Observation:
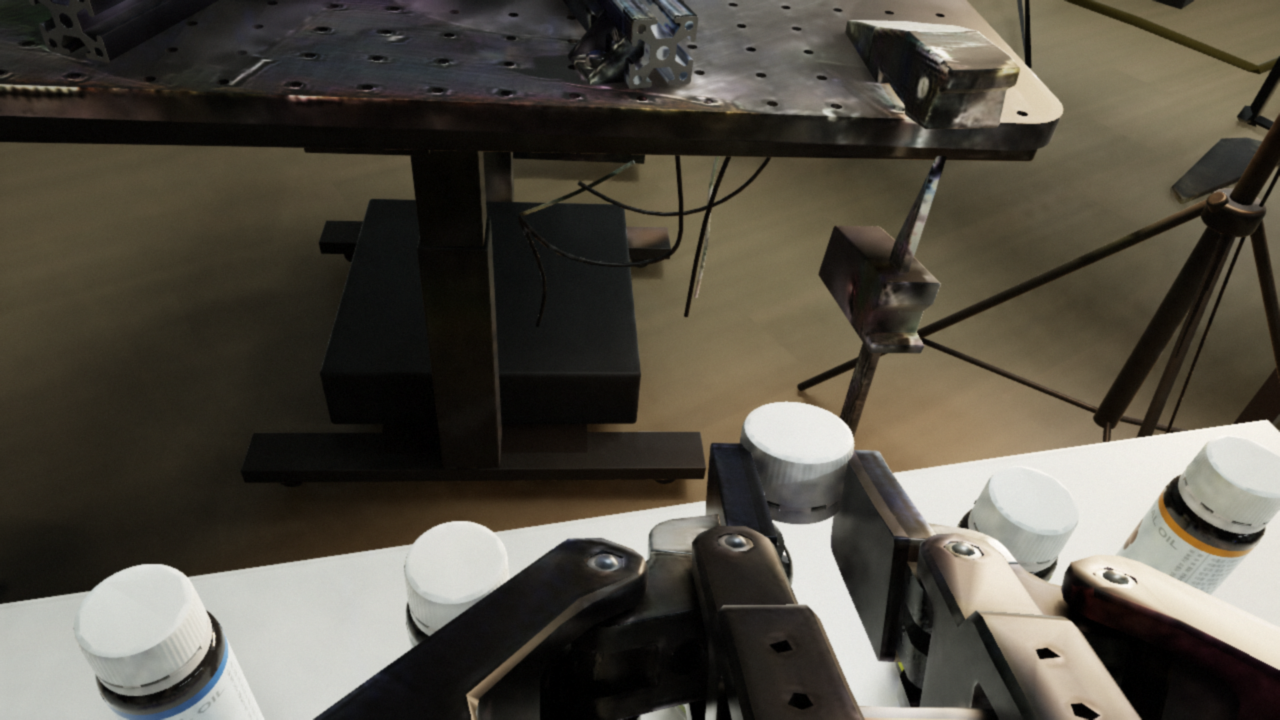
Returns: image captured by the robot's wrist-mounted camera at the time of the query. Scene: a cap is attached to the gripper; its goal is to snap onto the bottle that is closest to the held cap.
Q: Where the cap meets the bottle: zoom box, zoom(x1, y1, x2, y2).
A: zoom(610, 410, 920, 720)
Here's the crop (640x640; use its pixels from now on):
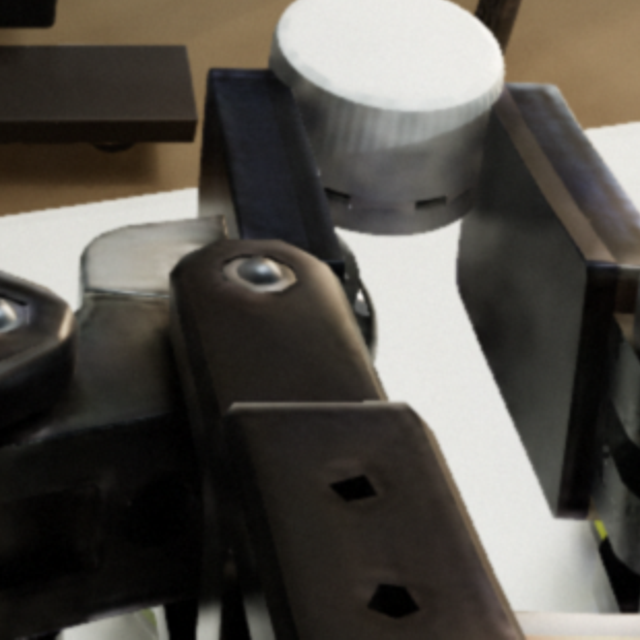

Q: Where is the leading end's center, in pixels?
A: (368, 162)

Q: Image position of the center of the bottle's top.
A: (287, 269)

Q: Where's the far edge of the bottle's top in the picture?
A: (303, 213)

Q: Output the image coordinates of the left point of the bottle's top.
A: (215, 247)

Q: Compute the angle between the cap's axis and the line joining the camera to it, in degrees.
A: 52.9°

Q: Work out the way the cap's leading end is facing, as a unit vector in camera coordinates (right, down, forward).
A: [-0.05, 0.86, 0.50]

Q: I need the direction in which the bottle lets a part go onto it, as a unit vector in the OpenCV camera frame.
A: [-0.07, 0.74, 0.67]

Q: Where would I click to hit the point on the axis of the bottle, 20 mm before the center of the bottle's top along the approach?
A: (317, 151)

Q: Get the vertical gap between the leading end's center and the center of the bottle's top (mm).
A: 30.6 mm

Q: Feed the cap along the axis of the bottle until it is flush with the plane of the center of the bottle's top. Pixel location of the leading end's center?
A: (315, 348)

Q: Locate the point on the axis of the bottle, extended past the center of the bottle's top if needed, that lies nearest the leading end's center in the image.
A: (335, 82)

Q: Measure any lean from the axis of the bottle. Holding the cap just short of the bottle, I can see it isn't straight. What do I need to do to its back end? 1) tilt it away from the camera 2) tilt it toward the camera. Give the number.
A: 2

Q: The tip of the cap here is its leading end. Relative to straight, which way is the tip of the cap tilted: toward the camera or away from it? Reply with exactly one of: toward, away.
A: toward

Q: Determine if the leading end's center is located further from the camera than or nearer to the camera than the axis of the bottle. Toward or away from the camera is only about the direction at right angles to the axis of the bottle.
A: Nearer

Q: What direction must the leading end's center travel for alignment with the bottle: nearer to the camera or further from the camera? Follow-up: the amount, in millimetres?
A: Further, 8.8 mm
